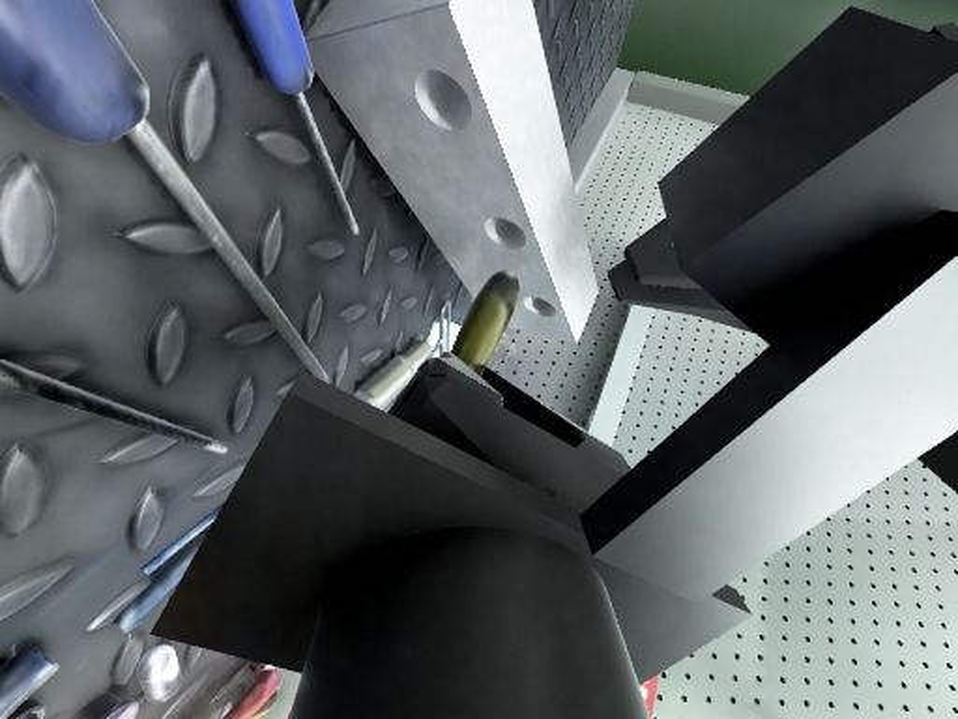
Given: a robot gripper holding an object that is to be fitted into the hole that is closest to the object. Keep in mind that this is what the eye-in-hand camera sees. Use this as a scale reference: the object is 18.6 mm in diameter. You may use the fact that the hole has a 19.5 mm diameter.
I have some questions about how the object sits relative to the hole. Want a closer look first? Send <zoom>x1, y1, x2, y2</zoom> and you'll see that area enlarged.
<zoom>360, 170, 620, 430</zoom>
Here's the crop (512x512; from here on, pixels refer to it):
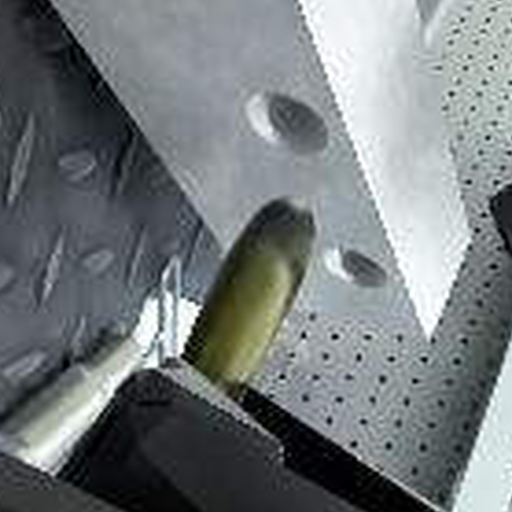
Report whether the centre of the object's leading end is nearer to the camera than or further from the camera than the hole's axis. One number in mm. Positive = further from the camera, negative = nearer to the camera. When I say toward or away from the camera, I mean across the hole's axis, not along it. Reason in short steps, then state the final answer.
Leading end at (293, 209), hole at (286, 124)
Gap along the axis ≈ 9.7 mm
Pushed straight in, it lands at (309, 175)
Its miss has a component of 35.0 px further from the camera
Scale that way ≈ 2.37 px/mm
Offset = 35.0 / 2.37 = 14.8 mm
=> 14.8
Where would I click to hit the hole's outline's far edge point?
(277, 146)
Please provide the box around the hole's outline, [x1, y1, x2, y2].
[246, 92, 328, 154]
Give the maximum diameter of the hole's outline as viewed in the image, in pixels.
90
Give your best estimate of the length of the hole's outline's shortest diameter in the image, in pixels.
51
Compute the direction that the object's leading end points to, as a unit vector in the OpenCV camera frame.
[0.41, -0.87, 0.29]
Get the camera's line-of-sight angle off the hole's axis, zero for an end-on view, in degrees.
58
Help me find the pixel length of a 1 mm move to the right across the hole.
4.6
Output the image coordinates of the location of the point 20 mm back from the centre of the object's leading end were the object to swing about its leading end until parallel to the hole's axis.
(258, 280)
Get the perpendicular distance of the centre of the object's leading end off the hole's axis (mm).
17.7
